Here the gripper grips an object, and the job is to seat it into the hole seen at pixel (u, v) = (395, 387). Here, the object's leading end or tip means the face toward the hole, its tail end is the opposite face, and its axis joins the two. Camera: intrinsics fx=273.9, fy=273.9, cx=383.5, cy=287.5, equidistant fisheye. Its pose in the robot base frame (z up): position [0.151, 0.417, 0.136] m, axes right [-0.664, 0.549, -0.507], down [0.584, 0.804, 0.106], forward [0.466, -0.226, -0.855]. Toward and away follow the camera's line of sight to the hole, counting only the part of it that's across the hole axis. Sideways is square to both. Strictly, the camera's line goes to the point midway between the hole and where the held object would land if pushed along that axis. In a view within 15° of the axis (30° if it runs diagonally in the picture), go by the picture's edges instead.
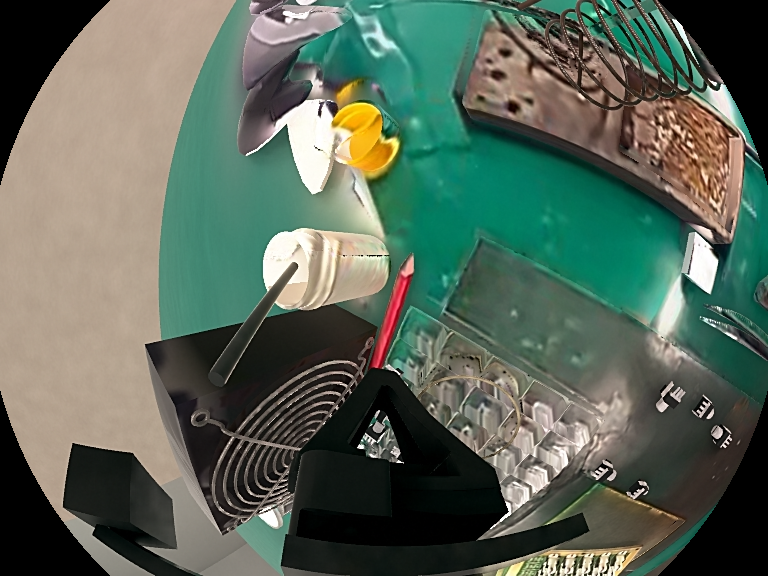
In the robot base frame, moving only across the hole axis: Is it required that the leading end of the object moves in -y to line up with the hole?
No

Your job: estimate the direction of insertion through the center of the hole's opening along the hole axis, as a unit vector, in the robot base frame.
[0.00, 0.00, -1.00]

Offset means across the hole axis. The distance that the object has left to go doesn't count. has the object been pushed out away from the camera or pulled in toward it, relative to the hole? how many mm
pulled in toward the camera, 9.4 mm

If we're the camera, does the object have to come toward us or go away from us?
away from us

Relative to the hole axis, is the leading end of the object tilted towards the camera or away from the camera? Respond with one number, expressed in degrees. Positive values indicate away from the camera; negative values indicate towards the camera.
-7

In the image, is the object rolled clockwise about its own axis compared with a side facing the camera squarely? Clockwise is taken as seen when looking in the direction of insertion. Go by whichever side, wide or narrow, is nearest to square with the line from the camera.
No

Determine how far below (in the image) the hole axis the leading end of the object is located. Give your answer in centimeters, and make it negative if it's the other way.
-0.41

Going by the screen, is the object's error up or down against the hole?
The error is up on the screen.

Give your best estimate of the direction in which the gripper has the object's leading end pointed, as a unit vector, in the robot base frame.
[-0.13, 0.06, -0.99]
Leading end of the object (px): (398, 376)
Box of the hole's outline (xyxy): [374, 364, 418, 409]
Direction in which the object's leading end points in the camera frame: [0.62, -0.13, 0.77]
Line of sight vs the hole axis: 39 deg
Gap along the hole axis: 0.38 cm
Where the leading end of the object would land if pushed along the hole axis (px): (401, 373)
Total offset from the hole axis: 1.02 cm
